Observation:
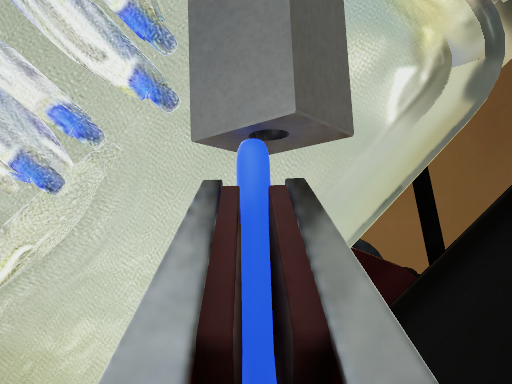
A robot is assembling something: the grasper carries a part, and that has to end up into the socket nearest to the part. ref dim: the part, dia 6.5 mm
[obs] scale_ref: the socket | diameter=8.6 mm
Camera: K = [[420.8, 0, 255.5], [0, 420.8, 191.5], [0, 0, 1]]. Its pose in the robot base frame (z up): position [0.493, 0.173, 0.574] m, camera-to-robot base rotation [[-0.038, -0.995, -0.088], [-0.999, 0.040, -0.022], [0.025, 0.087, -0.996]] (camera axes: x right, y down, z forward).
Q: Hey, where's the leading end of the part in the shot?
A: (252, 142)
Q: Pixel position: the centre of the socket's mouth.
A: (268, 135)
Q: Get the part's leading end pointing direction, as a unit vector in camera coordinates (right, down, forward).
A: [-0.03, -0.92, 0.40]
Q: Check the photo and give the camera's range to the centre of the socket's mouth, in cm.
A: 8.8 cm
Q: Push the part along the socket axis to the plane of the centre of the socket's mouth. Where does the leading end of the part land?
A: (251, 131)
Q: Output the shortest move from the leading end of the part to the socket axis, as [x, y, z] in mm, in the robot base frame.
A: [-0.8, -3.5, -3.3]
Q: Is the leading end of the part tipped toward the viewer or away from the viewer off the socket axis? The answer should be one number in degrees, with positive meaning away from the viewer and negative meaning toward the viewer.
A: +15.2
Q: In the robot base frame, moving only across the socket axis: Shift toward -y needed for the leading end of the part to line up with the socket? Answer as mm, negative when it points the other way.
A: +4
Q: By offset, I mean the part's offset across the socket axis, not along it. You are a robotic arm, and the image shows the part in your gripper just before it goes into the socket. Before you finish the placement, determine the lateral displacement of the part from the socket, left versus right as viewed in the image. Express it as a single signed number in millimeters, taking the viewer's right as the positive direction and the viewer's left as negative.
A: -3 mm
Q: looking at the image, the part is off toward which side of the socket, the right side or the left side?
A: the left side
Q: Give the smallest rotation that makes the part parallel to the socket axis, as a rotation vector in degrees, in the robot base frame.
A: [0, -15, 1]
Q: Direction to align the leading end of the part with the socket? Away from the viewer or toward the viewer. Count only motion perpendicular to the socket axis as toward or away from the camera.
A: away
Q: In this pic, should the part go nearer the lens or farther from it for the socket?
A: Farther
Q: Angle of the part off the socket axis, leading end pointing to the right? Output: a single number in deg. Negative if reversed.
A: +0.5
